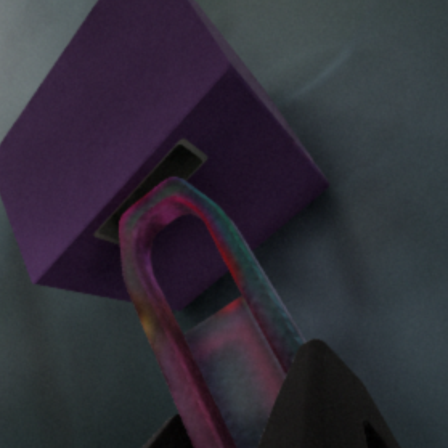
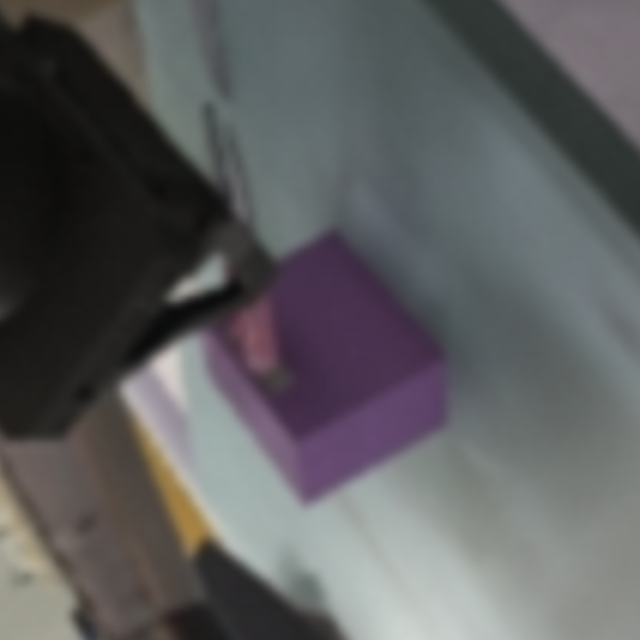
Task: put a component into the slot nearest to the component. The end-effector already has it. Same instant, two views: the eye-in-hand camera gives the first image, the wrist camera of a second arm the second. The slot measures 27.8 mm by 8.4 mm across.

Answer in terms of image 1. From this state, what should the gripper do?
Roll the component 11 degrees counterclockwise, as seen from its rear end. Then guide it straight in.
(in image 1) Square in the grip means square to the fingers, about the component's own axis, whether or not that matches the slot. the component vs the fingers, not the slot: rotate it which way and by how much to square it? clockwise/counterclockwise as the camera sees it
counterclockwise, 14°
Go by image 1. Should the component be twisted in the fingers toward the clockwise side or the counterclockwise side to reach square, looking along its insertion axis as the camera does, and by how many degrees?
the counterclockwise side, 14 degrees
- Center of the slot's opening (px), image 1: [149, 197]
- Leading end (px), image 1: [152, 201]
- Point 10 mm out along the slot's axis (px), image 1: [166, 231]
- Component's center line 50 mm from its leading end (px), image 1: [253, 399]
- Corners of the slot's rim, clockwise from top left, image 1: [179, 142], [203, 161], [124, 242], [96, 232]
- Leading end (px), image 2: [257, 352]
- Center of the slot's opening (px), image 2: [257, 356]
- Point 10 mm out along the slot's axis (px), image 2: [254, 337]
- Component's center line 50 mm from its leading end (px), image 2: [238, 253]
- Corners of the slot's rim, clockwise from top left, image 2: [224, 334], [246, 321], [290, 378], [268, 391]
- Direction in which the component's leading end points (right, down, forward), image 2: [0.25, 0.46, 0.85]
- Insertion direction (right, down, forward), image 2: [0.24, 0.46, 0.85]
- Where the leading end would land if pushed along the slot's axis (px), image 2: [258, 354]
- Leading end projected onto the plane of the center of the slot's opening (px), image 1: [150, 197]
